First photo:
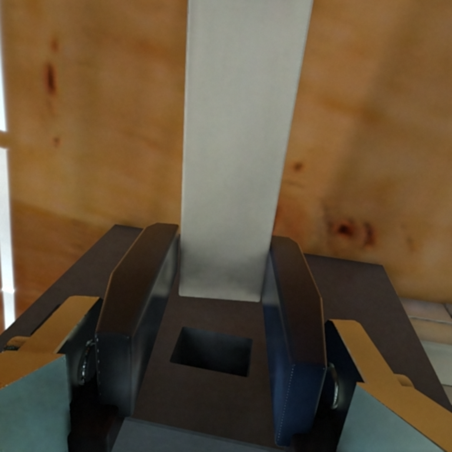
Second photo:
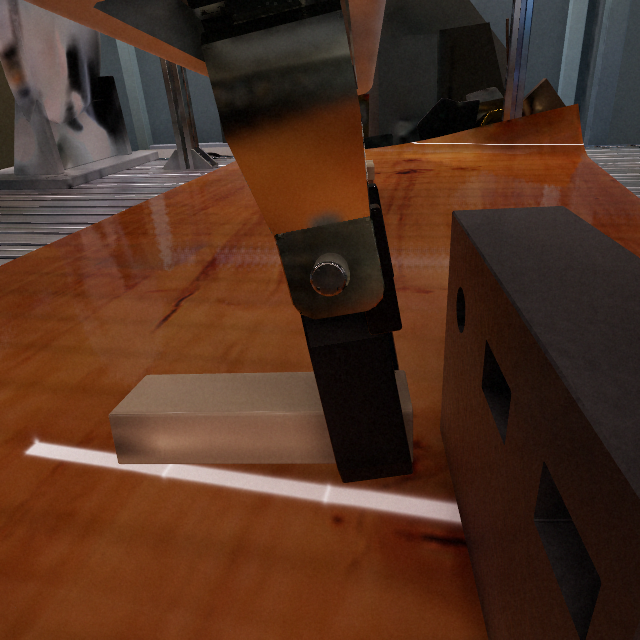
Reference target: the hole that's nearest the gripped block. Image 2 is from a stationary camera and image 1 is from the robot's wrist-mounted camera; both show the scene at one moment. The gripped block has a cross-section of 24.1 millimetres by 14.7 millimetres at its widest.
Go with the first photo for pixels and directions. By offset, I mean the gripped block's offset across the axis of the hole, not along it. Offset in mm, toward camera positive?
-6.9 mm

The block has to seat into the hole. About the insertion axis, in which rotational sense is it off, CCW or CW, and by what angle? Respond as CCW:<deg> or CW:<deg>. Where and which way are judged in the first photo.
CCW:8

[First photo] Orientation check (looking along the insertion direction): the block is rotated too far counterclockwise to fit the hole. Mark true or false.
True
